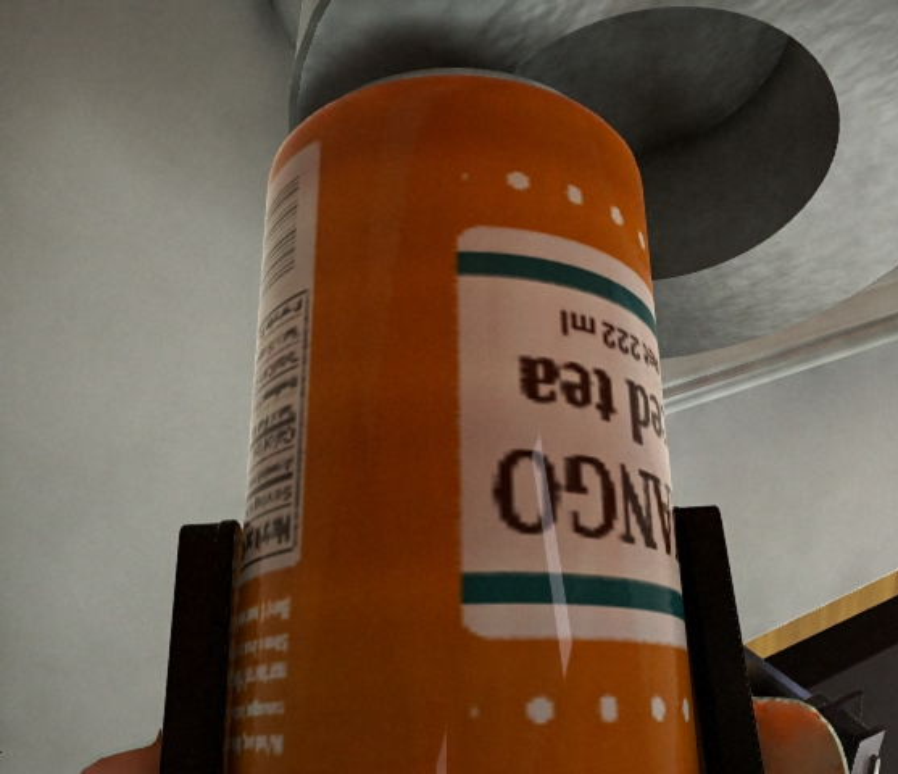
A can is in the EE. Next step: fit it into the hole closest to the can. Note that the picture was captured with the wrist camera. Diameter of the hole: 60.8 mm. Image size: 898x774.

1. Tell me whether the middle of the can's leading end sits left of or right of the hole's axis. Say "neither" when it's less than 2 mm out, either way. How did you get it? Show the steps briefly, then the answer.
Leading end at (457, 167), hole at (651, 166)
Gap along the axis ≈ 4.6 mm
Pushed straight in, it lands at (457, 147)
Its miss has a component of 191.9 px left
Scale that way ≈ 6.1 px/mm
Offset = 191.9 / 6.1 = 31.5 mm
Answer: left
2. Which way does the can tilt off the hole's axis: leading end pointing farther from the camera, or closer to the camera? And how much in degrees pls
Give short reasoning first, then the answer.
Leading end at (457, 167)
50 mm back along its center line: (460, 471)
If it were straight, that would be at (458, 442)
The difference has a component of 36.0 px farther from the camera
At about 3.65 px/mm, that's 36.0 / 3.65 = 9.9 mm
Its rear end leans asin(9.9 / 50) = 11° that way, so its leading end points closer to the camera
Answer: 11 deg closer
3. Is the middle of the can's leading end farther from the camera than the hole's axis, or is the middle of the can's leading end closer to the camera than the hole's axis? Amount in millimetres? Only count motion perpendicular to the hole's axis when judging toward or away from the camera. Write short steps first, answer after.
Leading end at (457, 167), hole at (651, 166)
Gap along the axis ≈ 4.6 mm
Pushed straight in, it lands at (457, 147)
Its miss has a component of 38.5 px closer to the camera
Scale that way ≈ 4.51 px/mm
Offset = 38.5 / 4.51 = 8.5 mm
Answer: 8.5 mm closer
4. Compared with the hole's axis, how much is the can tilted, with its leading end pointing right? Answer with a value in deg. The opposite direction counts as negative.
1
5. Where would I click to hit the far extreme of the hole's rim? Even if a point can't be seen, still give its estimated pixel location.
(647, 281)
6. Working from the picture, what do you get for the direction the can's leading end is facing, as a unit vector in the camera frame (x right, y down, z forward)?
[-0.03, -0.93, 0.36]
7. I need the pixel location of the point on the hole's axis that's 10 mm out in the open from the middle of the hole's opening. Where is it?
(658, 211)
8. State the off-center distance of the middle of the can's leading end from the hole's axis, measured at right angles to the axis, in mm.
32.6
